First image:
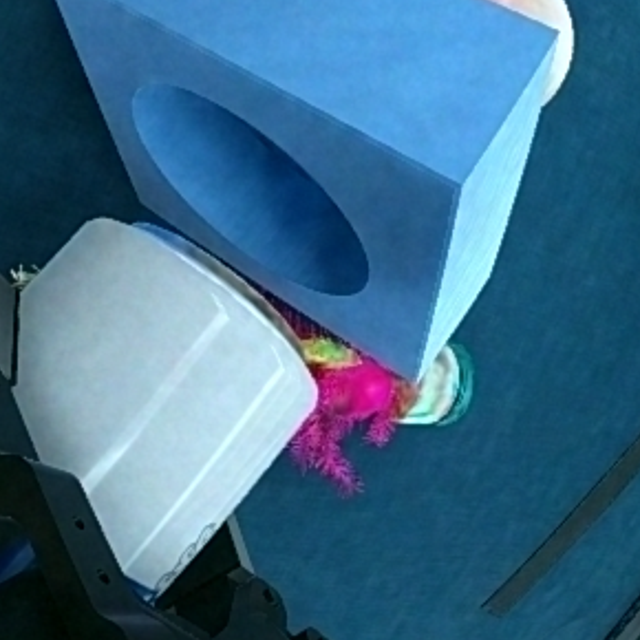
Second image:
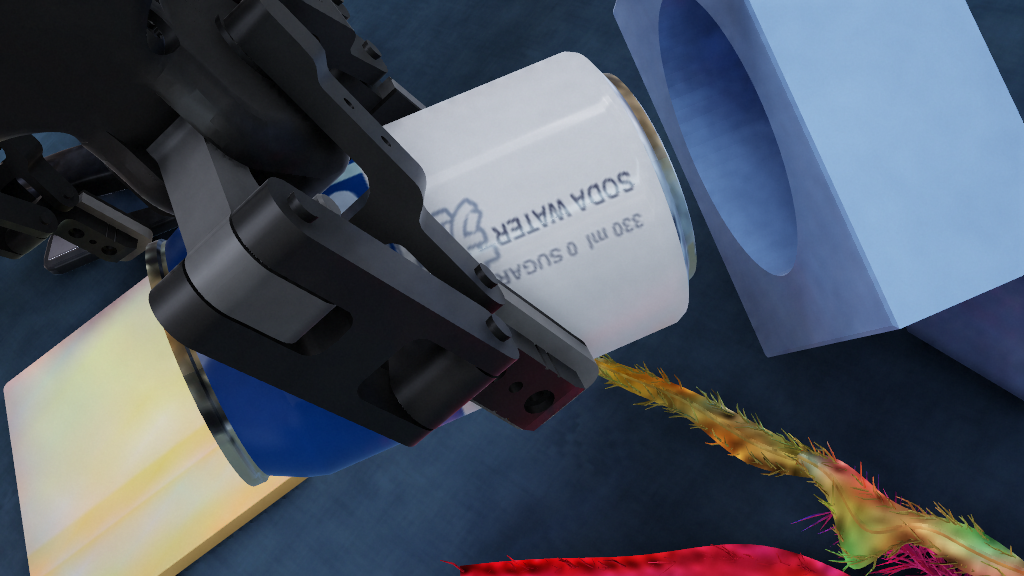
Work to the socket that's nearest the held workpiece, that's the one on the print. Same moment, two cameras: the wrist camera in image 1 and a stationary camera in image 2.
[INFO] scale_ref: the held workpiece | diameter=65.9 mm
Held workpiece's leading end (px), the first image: (217, 294)
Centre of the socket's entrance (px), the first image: (244, 196)
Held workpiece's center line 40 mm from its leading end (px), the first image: (102, 428)
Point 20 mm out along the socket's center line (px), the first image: (189, 257)
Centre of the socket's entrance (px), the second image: (723, 136)
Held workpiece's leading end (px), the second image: (648, 176)
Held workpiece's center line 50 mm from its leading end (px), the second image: (445, 262)
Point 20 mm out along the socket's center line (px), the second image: (646, 168)
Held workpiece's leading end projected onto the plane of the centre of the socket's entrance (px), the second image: (737, 138)
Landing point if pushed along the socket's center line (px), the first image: (278, 224)
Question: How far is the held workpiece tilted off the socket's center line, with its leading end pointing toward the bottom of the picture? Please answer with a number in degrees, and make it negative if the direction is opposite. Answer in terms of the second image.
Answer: 0
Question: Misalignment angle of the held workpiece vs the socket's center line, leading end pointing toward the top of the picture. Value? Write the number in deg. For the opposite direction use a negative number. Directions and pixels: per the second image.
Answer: 0
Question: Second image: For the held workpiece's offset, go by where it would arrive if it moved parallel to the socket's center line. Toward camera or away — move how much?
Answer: 10.3 mm away from the camera.
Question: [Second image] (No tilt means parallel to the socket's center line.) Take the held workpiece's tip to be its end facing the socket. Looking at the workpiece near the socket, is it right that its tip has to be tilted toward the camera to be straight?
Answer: Yes
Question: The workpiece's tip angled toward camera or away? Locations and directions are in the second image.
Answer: away
